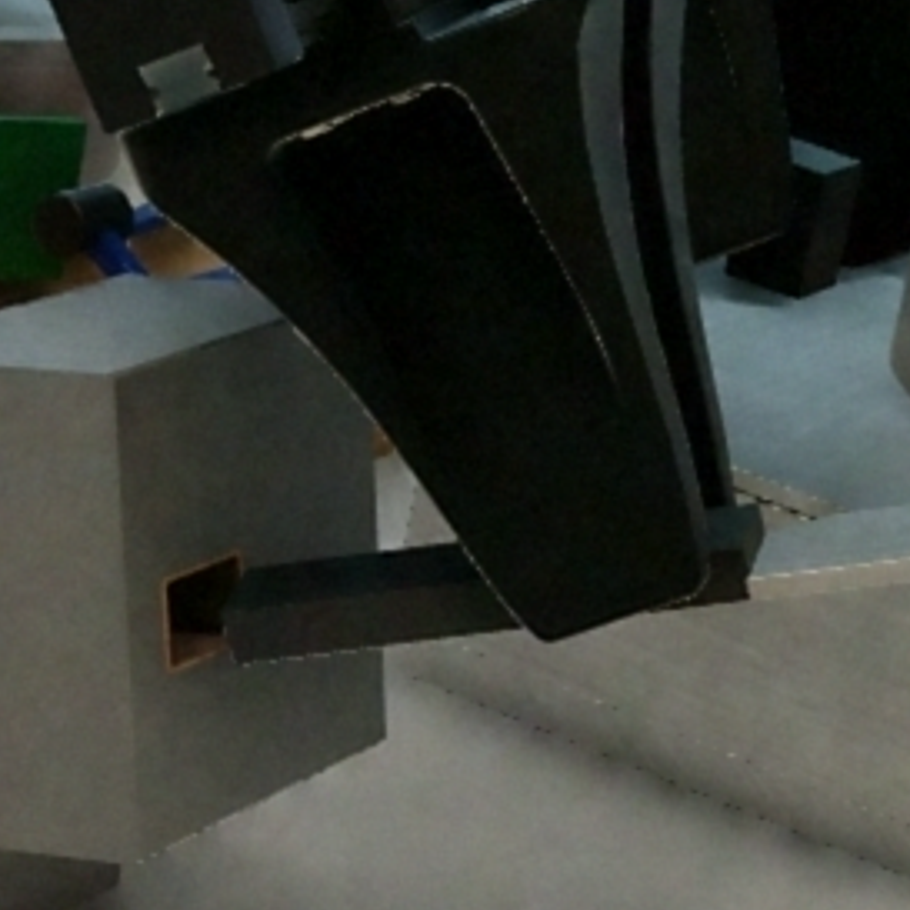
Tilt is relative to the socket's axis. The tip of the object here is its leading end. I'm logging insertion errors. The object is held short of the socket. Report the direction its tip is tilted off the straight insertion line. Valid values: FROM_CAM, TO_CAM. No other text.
TO_CAM

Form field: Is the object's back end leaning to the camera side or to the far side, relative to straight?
The back end leans 12° to the far side.

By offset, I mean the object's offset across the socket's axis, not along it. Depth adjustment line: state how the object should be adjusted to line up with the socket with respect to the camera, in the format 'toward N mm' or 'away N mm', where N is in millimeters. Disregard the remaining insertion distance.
away 2 mm

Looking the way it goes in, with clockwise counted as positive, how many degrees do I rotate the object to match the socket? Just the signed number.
+13

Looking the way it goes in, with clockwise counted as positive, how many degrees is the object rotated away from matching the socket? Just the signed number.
-13

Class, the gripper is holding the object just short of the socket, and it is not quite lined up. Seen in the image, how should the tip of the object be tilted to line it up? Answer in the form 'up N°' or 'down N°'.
up 12°

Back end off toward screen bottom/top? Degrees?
Toward screen top, 12°

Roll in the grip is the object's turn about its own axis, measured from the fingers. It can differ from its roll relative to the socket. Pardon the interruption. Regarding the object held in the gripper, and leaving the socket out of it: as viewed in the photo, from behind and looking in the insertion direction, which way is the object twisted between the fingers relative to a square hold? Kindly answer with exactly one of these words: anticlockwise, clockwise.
anticlockwise

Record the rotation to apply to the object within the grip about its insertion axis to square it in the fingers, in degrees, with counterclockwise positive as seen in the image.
-11°
